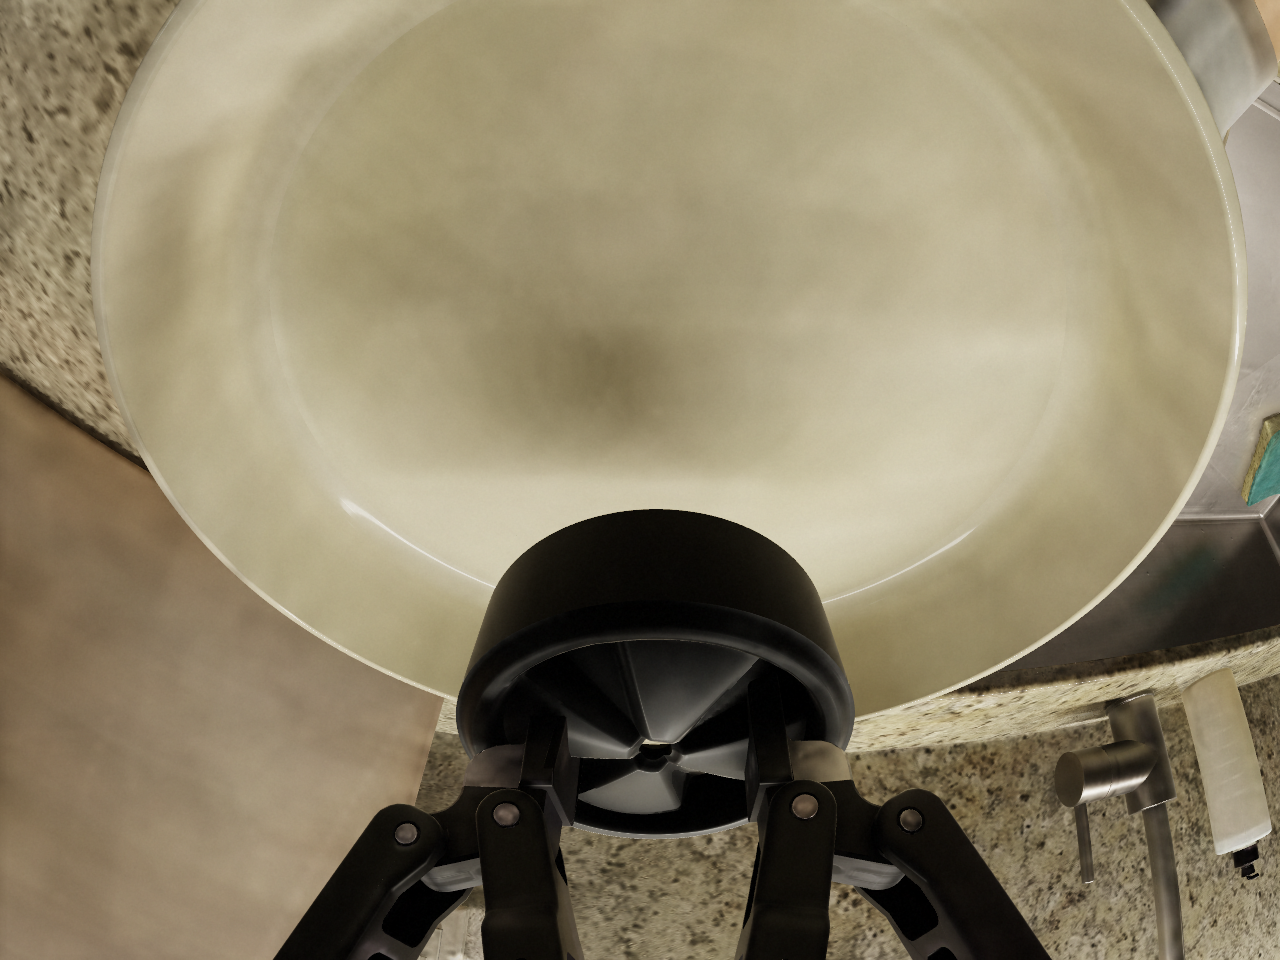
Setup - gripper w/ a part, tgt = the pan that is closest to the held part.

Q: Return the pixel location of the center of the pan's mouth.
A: (649, 564)

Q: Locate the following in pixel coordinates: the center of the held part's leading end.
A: (655, 655)

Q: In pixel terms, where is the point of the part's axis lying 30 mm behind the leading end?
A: (655, 755)

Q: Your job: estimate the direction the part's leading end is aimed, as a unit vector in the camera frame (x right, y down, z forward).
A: [0.02, -0.47, 0.88]

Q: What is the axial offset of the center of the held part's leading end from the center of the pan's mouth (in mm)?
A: 15.1 mm

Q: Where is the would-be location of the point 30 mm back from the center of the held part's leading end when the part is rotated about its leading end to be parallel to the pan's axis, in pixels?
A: (647, 774)

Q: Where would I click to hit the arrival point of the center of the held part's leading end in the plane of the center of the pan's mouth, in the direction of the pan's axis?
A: (658, 602)

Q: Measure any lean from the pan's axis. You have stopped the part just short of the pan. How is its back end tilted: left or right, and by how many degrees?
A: Right, 2°

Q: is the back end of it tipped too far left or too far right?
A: right

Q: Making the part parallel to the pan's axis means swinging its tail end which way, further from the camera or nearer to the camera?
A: further

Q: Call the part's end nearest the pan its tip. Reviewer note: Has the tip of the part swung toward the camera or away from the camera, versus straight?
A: The tip has swung 20° away from the camera.

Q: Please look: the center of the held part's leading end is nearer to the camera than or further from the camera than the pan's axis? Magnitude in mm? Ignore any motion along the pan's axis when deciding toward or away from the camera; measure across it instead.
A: further, 18.0 mm

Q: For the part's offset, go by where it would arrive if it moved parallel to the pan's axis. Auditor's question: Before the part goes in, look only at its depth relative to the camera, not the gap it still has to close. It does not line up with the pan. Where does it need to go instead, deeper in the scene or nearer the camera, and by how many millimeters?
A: Nearer the camera, 18.0 mm
